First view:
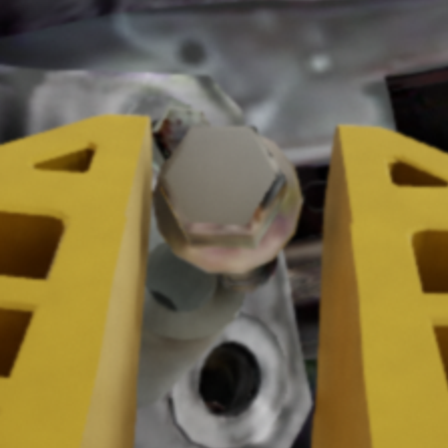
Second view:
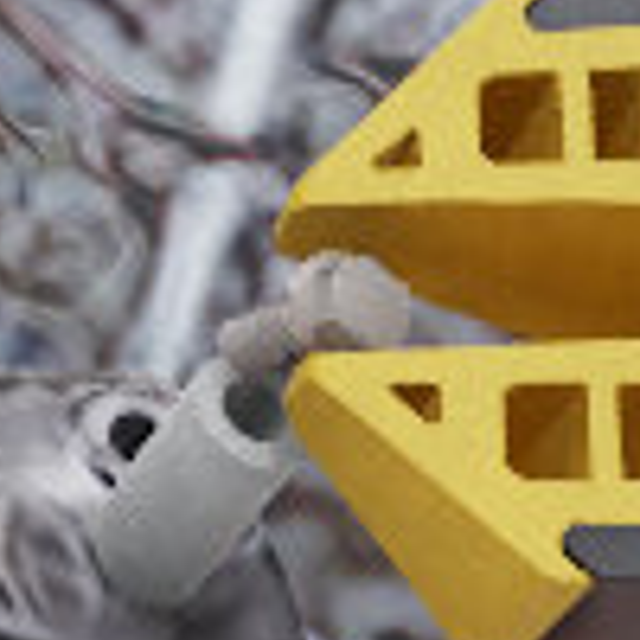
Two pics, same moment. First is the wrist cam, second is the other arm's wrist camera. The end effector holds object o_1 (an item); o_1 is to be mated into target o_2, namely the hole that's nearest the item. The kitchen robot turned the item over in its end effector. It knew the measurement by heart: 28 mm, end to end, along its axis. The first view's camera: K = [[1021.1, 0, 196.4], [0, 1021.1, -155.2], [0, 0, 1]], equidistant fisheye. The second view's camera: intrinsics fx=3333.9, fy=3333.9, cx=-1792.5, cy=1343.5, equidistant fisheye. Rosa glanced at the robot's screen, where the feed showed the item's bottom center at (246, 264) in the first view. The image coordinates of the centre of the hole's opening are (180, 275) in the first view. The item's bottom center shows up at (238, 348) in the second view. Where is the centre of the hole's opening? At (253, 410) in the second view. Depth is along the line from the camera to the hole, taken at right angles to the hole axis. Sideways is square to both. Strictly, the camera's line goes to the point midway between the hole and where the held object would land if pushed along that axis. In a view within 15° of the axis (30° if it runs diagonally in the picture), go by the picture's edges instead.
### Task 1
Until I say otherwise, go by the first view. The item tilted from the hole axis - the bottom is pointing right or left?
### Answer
right

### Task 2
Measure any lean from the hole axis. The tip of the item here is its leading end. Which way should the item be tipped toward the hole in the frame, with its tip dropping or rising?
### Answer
dropping

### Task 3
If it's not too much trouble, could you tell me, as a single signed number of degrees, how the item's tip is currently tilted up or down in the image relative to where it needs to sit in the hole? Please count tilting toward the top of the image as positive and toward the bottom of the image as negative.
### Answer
+6.5°

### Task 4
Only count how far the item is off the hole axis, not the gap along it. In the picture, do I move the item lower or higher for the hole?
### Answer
Move it lower in the picture.

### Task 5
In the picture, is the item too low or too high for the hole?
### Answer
It's too high in the picture.

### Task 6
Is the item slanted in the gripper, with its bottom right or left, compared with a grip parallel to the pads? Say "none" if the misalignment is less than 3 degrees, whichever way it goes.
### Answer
right
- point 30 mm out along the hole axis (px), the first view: (262, 150)
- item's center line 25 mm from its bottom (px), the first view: (225, 189)
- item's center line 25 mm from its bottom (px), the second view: (361, 305)
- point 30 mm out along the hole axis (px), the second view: (364, 263)
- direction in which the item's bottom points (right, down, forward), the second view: [0.02, -0.08, 1.00]
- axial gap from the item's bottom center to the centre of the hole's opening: 1.9 mm
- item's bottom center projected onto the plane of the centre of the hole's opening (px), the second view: (232, 357)
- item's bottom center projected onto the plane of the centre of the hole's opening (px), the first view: (241, 270)
